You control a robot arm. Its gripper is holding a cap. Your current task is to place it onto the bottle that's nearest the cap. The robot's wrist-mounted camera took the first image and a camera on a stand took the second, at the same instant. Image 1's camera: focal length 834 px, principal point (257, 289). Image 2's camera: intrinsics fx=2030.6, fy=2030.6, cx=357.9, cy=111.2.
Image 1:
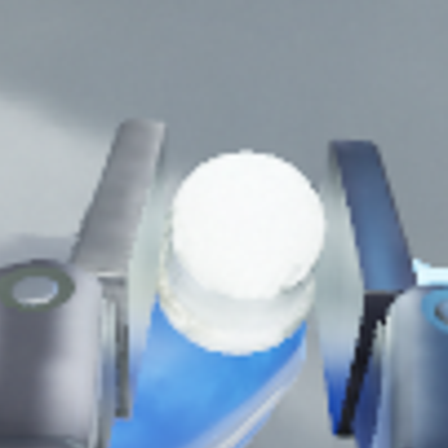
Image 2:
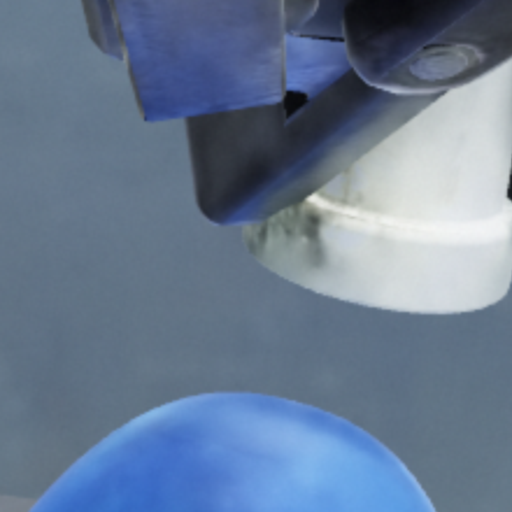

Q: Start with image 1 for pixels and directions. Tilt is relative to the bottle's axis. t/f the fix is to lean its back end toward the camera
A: false
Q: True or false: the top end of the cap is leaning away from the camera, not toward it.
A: False
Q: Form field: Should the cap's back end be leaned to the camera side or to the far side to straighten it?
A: The back end should be leaned 4.3° to the far side.
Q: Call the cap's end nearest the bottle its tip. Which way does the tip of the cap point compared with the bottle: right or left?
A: Right
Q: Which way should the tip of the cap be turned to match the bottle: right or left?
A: Left
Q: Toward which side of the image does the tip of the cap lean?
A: Right
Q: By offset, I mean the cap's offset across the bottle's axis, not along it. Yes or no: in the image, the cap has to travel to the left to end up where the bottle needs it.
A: Yes
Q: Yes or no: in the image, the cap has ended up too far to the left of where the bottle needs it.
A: No
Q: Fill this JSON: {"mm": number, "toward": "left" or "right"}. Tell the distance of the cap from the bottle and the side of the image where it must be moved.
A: {"mm": 10.7, "toward": "left"}
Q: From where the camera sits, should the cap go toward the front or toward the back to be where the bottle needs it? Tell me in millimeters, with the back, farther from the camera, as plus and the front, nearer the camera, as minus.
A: -4.9 mm
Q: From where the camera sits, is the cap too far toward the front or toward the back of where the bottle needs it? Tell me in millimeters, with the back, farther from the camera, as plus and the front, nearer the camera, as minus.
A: +4.9 mm
